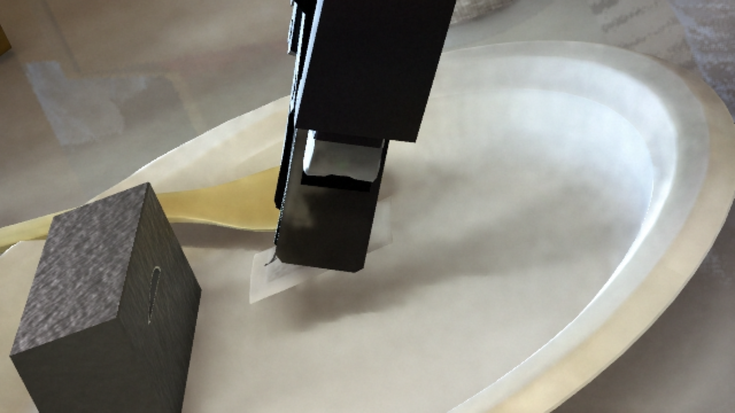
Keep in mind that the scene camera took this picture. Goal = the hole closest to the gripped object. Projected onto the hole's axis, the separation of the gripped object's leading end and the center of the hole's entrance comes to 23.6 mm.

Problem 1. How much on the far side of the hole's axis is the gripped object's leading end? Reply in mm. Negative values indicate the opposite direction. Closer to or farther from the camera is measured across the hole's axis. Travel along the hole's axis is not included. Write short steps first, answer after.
Leading end at (251, 277), hole at (152, 291)
Gap along the axis ≈ 23.6 mm
Pushed straight in, it lands at (163, 308)
Its miss has a component of 4.2 px away from the camera
Scale that way ≈ 1.07 px/mm
Offset = 4.2 / 1.07 = 3.9 mm
So: 3.9

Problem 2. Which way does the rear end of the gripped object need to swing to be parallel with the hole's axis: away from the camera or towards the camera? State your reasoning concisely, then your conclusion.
Leading end at (251, 277)
30 mm back along its center line: (361, 228)
If it were straight, that would be at (365, 236)
The difference has a component of 0.6 px towards the camera
At about 0.7 px/mm, that's 0.6 / 0.7 = 0.9 mm
Its rear end leans asin(0.9 / 30) = 2° that way, so its leading end points away from the camera
So: Away

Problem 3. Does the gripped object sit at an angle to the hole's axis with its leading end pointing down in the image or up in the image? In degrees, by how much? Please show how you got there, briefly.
Leading end at (251, 277)
30 mm back along its center line: (361, 228)
If it were straight, that would be at (365, 236)
The difference has a component of 8.2 px up in the image
At about 4.13 px/mm, that's 8.2 / 4.13 = 2.0 mm
Its rear end leans asin(2.0 / 30) = 4° that way, so its leading end points down in the image
So: Down, 4°
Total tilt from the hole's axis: 4°
